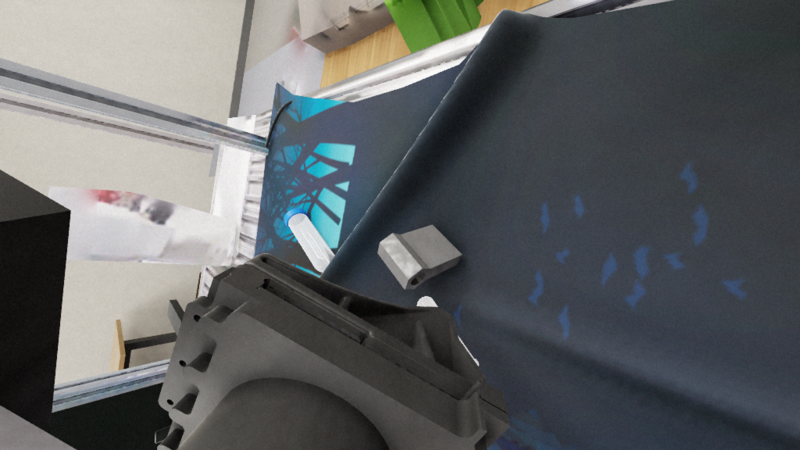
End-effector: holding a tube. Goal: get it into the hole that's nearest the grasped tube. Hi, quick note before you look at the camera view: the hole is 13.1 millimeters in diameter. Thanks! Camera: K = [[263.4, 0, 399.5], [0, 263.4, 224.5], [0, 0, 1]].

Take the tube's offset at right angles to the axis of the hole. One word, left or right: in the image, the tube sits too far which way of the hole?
left

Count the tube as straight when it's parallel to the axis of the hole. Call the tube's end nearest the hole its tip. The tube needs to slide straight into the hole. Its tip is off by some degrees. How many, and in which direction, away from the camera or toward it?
15.1 degrees, away from the camera.

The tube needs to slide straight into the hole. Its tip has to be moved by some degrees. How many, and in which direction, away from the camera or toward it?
15.1 degrees, toward the camera.

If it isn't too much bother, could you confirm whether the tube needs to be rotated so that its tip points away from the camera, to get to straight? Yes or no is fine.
No
